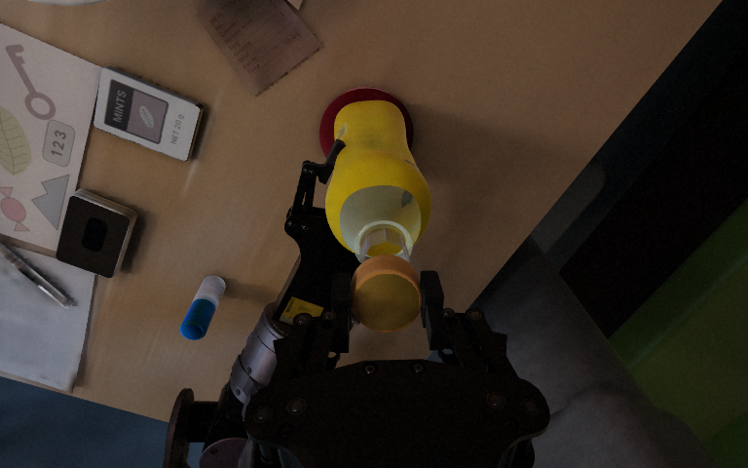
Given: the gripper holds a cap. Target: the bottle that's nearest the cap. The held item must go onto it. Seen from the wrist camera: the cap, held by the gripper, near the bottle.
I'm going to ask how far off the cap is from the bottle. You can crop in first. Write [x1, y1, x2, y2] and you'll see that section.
[330, 210, 480, 360]
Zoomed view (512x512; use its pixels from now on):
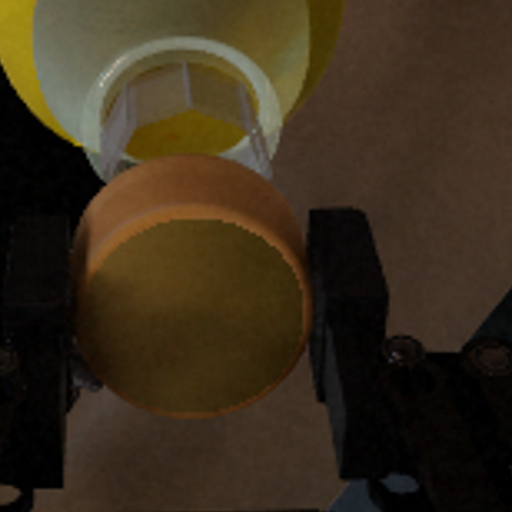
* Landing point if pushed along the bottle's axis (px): (175, 153)
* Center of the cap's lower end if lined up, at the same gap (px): (201, 282)
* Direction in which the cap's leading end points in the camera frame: [-0.02, -0.34, 0.94]
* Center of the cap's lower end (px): (187, 259)
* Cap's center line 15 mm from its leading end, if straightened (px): (196, 331)
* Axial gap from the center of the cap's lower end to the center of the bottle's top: 26.3 mm
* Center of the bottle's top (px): (187, 174)
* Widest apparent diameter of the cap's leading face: 233 px
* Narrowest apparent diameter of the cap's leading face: 209 px
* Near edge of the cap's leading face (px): (174, 152)

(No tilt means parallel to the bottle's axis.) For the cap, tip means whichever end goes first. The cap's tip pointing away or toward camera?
away

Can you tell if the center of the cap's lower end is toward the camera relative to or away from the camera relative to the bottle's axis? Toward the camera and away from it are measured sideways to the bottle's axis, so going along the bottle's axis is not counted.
Toward
